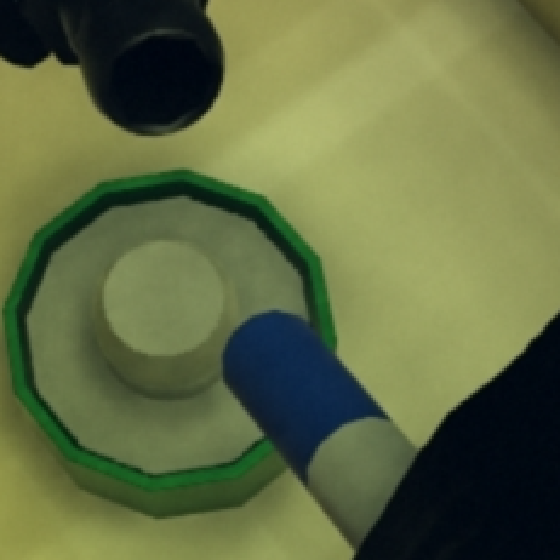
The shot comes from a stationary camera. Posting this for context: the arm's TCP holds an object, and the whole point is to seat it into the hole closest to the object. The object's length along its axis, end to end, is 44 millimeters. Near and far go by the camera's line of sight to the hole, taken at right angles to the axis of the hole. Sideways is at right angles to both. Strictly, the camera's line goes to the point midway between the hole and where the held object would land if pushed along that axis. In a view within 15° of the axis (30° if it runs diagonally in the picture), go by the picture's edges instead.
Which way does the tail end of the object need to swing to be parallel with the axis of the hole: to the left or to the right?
left
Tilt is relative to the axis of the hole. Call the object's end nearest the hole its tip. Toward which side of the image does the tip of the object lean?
Left
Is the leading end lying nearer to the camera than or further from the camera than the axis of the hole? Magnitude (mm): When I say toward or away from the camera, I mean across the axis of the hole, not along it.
further, 5 mm
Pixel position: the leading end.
(262, 349)
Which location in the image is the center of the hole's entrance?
(161, 84)
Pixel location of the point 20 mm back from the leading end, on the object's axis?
(375, 486)
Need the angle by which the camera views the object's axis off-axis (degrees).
43°
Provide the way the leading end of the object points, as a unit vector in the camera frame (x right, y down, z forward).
[-0.32, -0.43, 0.85]
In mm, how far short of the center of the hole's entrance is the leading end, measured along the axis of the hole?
35 mm
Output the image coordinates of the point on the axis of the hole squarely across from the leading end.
(257, 304)
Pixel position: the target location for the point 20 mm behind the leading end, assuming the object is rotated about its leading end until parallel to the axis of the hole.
(332, 511)
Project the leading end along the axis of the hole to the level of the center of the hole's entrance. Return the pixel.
(167, 125)
